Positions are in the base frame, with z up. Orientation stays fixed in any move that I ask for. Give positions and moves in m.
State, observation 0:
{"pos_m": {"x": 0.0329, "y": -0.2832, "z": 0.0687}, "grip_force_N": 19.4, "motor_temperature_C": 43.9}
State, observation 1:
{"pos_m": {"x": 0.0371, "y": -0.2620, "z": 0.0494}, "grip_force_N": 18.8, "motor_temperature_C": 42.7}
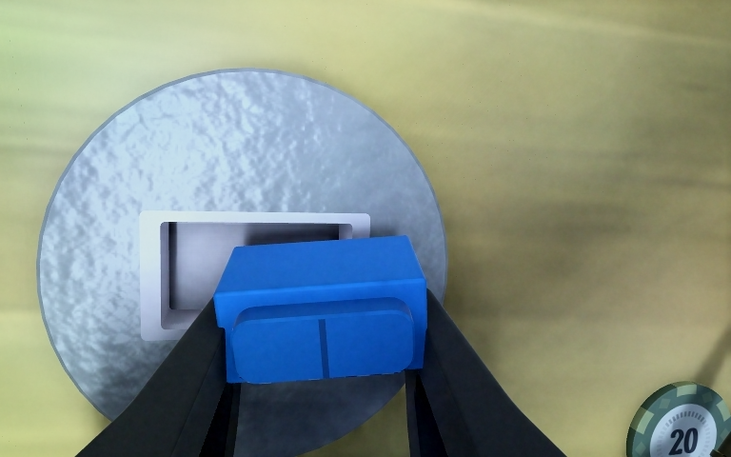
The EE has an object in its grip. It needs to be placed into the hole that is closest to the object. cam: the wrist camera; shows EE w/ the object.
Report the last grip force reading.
18.8 N
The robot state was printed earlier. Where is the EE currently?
{"x": 0.0371, "y": -0.2620, "z": 0.0494}
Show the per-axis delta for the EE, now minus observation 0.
{"x": 0.0042, "y": 0.0212, "z": -0.0193}
